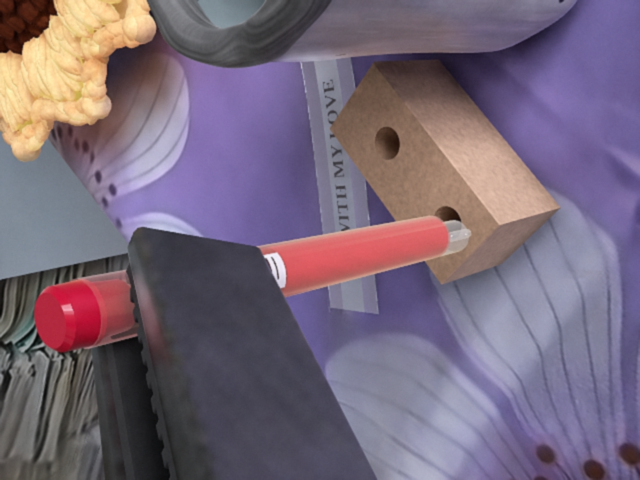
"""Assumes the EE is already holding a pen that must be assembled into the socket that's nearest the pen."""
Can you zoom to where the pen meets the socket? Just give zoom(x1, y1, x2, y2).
zoom(380, 120, 540, 280)
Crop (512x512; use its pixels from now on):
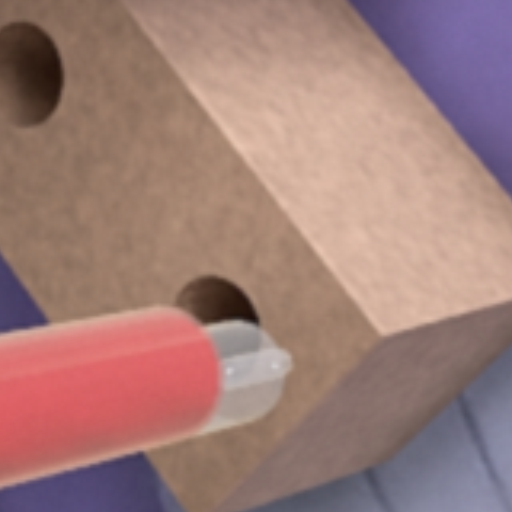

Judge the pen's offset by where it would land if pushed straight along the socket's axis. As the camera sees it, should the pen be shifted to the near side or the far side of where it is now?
the far side

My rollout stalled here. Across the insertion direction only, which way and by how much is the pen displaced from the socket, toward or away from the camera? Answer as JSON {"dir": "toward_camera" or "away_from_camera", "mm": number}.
{"dir": "toward_camera", "mm": 8.1}

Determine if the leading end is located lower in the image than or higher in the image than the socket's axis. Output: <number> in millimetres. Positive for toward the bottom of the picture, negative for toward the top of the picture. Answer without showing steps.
+3.9

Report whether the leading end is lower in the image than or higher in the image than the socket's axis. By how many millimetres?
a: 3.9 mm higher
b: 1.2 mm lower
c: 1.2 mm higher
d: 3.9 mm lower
d

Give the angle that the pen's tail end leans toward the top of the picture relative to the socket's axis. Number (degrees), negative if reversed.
+1.6

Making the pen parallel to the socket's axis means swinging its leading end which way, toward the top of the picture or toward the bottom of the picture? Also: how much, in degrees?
1.6° up

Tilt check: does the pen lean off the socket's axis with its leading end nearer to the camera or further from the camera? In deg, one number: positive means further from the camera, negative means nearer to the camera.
+8.1

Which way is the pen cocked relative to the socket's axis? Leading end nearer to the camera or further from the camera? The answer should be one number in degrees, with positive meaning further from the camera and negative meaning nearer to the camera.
+8.1

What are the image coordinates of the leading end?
[284, 360]

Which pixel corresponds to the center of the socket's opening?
[215, 331]

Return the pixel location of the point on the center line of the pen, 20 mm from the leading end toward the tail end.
[156, 390]

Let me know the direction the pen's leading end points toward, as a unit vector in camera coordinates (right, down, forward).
[0.63, -0.12, 0.77]

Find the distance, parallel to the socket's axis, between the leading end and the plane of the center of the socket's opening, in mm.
2.5 mm

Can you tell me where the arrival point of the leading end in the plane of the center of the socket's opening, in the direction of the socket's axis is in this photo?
[302, 355]
